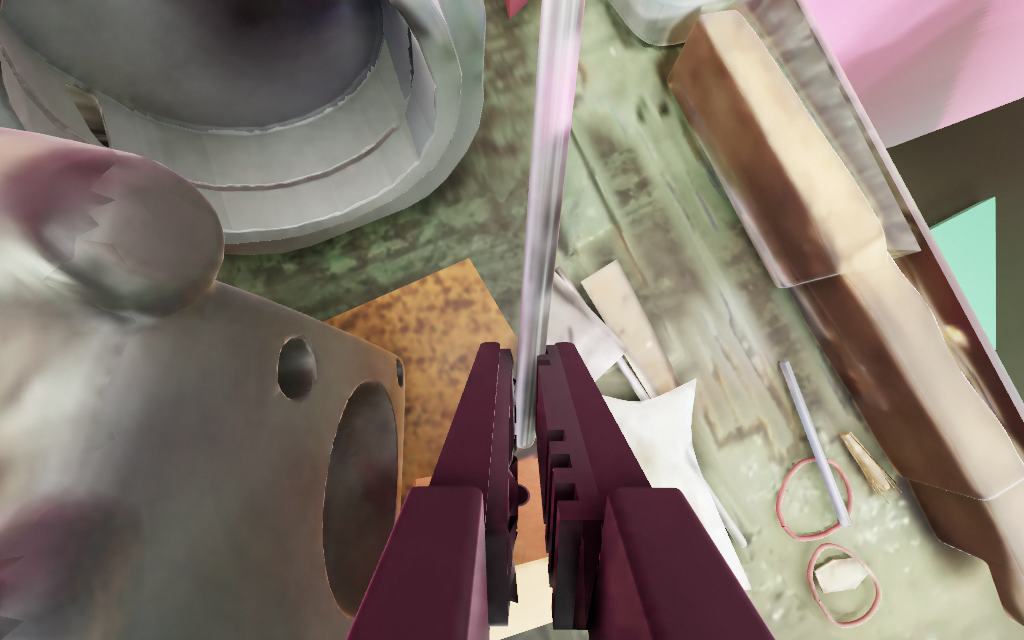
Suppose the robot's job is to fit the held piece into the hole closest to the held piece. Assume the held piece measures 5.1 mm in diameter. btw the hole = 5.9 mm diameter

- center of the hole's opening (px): [515, 494]
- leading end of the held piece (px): [523, 440]
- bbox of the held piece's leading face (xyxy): [511, 431, 535, 449]
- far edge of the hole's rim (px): [516, 484]
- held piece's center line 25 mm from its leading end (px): [532, 338]
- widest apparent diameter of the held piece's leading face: 24 px
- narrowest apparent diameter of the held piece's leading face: 18 px
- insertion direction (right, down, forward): [-0.07, 0.95, 0.32]
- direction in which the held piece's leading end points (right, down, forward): [-0.05, 0.89, 0.46]
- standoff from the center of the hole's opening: 18 mm
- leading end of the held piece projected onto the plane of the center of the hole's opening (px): [516, 506]
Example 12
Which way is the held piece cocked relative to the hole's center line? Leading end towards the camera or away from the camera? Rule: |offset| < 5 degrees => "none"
away
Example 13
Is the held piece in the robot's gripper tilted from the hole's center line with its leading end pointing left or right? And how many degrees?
0 degrees
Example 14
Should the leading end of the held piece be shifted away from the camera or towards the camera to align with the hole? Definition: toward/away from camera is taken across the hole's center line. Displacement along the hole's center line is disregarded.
away
